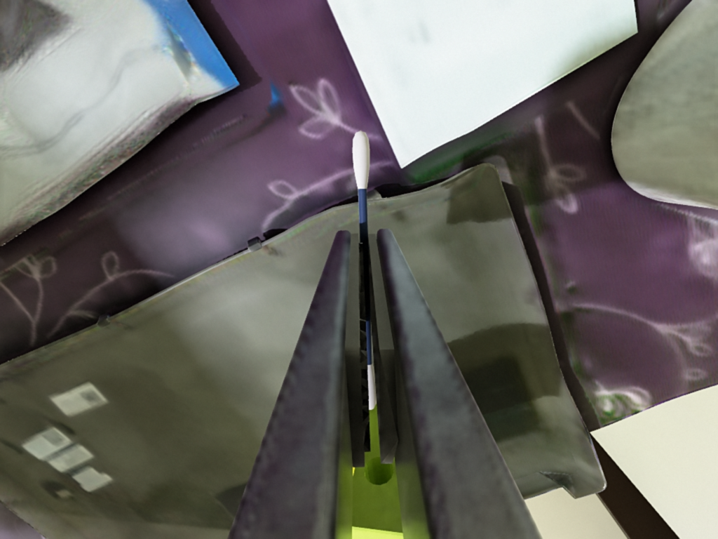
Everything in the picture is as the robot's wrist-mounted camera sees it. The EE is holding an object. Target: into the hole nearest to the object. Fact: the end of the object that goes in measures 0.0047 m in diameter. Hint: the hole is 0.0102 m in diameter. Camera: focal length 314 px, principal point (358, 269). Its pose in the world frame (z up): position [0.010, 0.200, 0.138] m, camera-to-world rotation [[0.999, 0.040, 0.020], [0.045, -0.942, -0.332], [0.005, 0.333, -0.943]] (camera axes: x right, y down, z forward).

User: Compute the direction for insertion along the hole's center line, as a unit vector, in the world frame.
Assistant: [0.17, -0.99, 0.00]
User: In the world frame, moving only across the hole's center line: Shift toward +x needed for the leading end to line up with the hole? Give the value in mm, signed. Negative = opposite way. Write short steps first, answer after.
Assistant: Move to the right ≈ 0.1 mm, along [0.98, 0.17, -0.07]
Move further from the camera ≈ 2.2 mm, along [-0.07, -0.01, -1.00]
x: 0.1 × 0.98 + 2.2 × -0.07 = -0.1 mm
So: -0.1
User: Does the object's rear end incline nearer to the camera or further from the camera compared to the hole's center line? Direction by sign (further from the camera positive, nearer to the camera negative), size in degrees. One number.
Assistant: 10
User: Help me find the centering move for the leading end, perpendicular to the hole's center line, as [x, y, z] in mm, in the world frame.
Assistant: [-0.1, 0.0, -2.2]
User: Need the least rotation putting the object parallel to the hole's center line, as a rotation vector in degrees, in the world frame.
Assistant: [10, 2, 5]
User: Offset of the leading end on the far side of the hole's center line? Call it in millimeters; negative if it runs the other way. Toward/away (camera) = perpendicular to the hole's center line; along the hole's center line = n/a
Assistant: -2.2
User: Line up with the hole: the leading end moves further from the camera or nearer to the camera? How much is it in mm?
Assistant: further, 2.2 mm
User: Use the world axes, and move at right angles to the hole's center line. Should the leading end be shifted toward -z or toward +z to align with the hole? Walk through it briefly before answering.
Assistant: Move to the right ≈ 0.1 mm, along [0.98, 0.17, -0.07]
Move further from the camera ≈ 2.2 mm, along [-0.07, -0.01, -1.00]
z: 0.1 × -0.07 + 2.2 × -1.0 = -2.2 mm
So: -z
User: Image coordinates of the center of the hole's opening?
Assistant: (378, 470)
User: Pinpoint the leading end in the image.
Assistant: (370, 409)
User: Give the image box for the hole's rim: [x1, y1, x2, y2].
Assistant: [364, 457, 393, 484]
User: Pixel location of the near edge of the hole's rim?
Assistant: (380, 484)
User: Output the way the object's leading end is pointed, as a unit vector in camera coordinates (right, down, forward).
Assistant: [0.04, 0.99, 0.16]
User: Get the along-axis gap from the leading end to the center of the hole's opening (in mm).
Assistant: 28.7 mm
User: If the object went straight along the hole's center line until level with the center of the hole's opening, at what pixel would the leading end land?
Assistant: (379, 476)
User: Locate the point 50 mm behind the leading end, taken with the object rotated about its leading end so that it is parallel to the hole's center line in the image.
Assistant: (348, 253)
